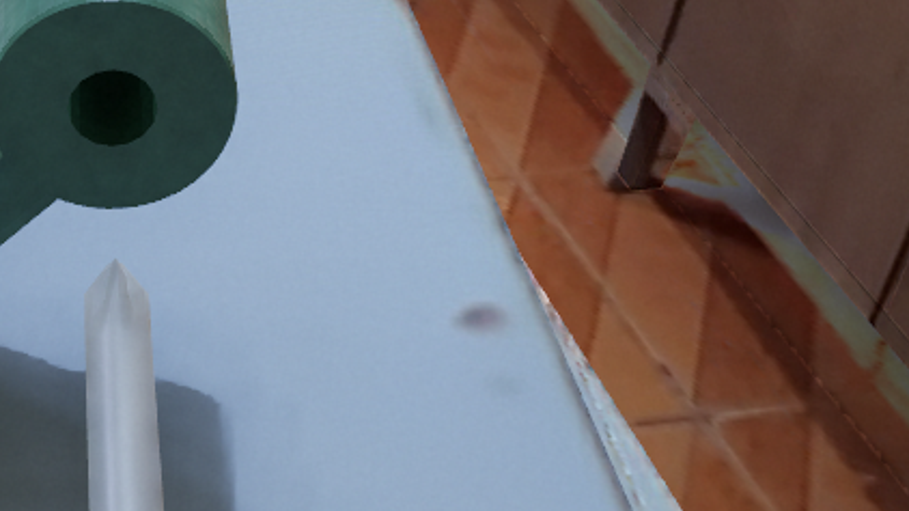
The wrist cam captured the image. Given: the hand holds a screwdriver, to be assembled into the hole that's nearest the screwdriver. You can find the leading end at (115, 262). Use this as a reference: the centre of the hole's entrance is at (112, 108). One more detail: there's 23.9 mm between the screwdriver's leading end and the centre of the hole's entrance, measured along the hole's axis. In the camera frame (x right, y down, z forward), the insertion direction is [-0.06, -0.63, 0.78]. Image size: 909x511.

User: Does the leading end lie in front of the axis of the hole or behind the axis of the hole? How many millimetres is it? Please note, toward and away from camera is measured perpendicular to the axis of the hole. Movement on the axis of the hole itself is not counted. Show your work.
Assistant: Leading end at (115, 262), hole at (112, 108)
Gap along the axis ≈ 23.9 mm
Pushed straight in, it lands at (108, 91)
Its miss has a component of 16.7 px toward the viewer
Scale that way ≈ 9.83 px/mm
Offset = 16.7 / 9.83 = 1.7 mm
Answer: in front, 1.7 mm
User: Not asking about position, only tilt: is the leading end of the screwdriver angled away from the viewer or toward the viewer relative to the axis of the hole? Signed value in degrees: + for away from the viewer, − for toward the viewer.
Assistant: 5
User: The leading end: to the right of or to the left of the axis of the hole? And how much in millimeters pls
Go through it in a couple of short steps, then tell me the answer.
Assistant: Leading end at (115, 262), hole at (112, 108)
Gap along the axis ≈ 23.9 mm
Pushed straight in, it lands at (108, 91)
Its miss has a component of 3.7 px to the left
Scale that way ≈ 11.68 px/mm
Offset = 3.7 / 11.68 = 0.3 mm
Answer: left, 0.3 mm
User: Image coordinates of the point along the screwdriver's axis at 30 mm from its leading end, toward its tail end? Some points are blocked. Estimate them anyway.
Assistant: (124, 505)
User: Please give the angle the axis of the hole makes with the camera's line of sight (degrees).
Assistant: 33°
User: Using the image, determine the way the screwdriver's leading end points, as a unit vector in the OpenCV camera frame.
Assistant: [-0.06, -0.55, 0.83]
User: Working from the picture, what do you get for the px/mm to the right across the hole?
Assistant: 11.6
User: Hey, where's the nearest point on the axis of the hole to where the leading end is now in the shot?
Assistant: (120, 279)
